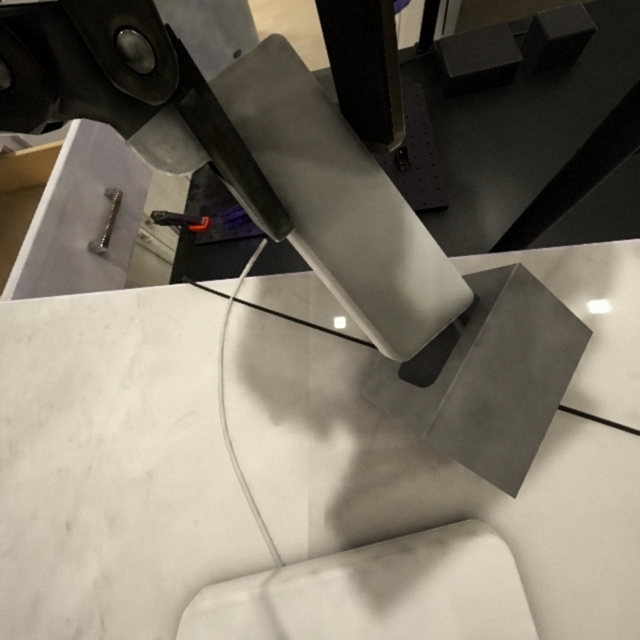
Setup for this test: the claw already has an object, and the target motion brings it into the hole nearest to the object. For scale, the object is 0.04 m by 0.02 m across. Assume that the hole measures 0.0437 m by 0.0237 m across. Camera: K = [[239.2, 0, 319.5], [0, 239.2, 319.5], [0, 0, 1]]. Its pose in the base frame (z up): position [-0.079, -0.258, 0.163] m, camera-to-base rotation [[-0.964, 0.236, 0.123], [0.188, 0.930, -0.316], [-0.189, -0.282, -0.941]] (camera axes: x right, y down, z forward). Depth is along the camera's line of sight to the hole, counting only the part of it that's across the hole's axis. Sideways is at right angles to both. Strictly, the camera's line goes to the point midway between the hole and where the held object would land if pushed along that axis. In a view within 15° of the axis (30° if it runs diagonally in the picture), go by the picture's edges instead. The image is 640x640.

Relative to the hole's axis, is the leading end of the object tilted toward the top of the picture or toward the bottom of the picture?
Down
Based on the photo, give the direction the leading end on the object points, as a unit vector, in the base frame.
[-0.42, 0.79, -0.44]
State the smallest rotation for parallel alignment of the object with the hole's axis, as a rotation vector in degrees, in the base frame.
[-7, 4, 13]
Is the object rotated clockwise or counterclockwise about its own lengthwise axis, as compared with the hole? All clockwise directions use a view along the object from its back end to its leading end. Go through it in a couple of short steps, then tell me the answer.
Across its leading end, its midline runs from (396, 361) to (463, 301)
Matched to the hole, that would run from (398, 362) to (459, 302)
So it's rolled about 7° clockwise
Answer: Clockwise
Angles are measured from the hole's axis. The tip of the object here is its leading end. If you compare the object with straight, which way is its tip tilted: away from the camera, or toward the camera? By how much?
Toward the camera, 8 degrees
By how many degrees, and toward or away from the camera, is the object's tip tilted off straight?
8 degrees, toward the camera.
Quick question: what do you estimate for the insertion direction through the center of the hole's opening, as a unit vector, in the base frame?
[-0.62, 0.61, -0.49]
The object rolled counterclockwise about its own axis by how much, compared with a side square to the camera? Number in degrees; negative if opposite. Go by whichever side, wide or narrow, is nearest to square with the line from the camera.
+22
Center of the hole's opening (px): (435, 338)
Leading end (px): (430, 331)
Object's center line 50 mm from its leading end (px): (352, 232)
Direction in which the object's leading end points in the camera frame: [0.64, 0.76, 0.11]
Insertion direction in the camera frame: [0.80, 0.56, 0.19]
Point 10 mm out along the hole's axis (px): (418, 324)
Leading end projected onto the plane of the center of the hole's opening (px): (439, 338)
